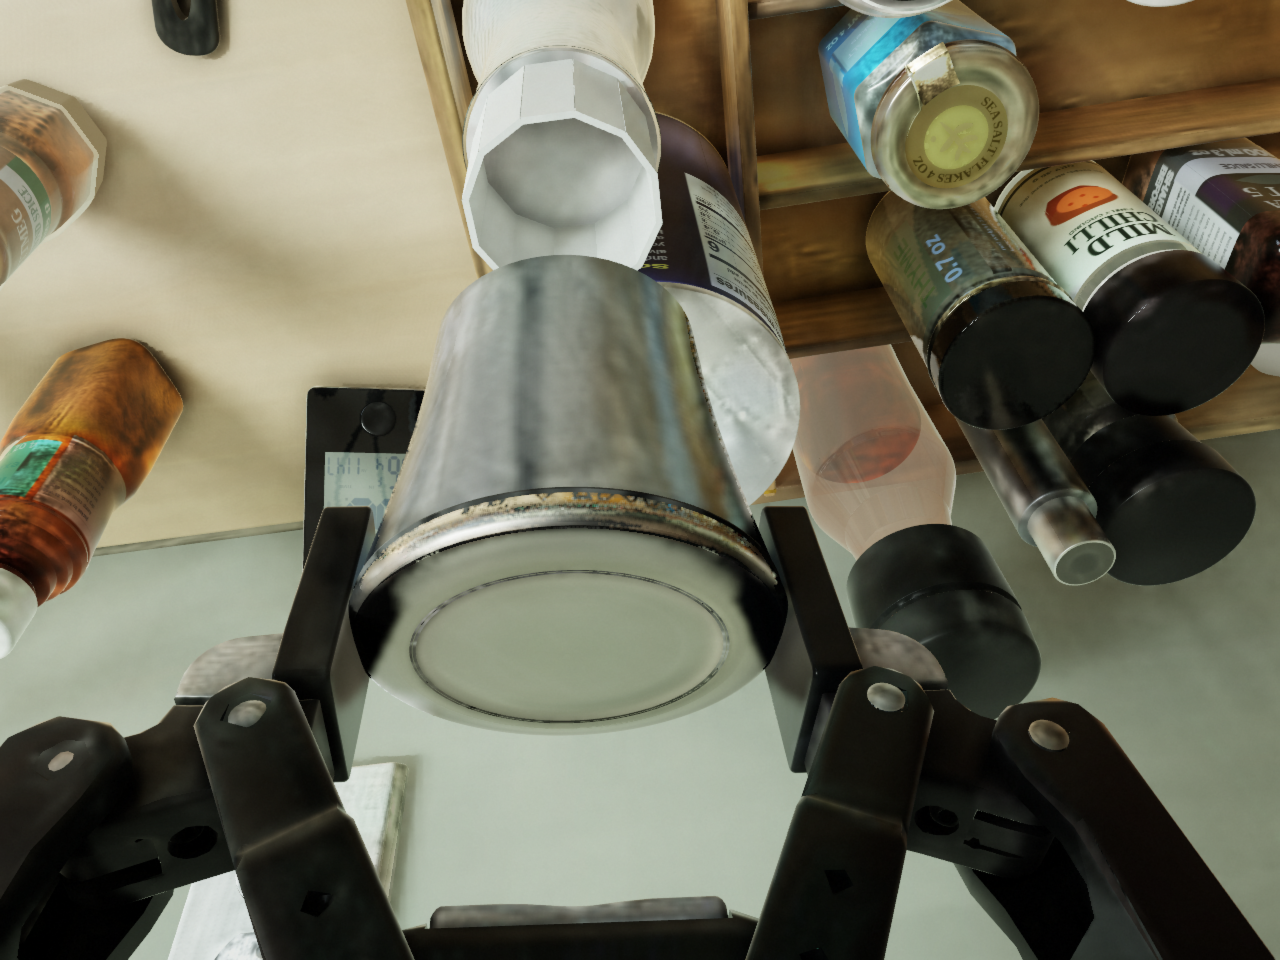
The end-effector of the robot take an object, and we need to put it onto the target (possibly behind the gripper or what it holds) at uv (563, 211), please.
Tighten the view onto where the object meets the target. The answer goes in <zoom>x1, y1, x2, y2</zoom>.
<zoom>180, 70, 960, 850</zoom>
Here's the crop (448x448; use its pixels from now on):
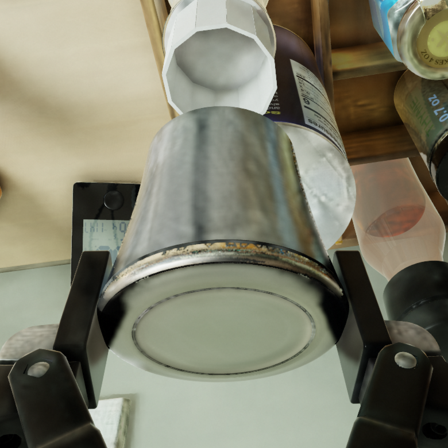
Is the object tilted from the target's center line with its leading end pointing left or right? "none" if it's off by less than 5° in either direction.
none
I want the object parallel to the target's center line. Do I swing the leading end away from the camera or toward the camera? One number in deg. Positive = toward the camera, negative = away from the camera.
-14
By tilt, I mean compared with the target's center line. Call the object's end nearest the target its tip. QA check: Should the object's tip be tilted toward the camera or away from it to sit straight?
The tip should be tilted 14° away from the camera.
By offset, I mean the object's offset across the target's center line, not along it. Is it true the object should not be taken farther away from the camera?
Yes
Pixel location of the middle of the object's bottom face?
[222, 164]
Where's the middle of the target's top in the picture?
[220, 81]
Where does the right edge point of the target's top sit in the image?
[277, 81]
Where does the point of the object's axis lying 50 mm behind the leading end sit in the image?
[224, 296]
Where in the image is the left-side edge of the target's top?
[162, 81]
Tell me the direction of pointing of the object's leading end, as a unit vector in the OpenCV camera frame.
[-0.06, -0.79, 0.61]
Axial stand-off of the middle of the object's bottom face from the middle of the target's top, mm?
39.3 mm
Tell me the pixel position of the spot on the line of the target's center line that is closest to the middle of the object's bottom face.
[220, 133]
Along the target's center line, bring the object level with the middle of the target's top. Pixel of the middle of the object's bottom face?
[221, 109]
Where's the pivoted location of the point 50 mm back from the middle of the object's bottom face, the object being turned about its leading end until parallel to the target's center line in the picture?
[223, 267]
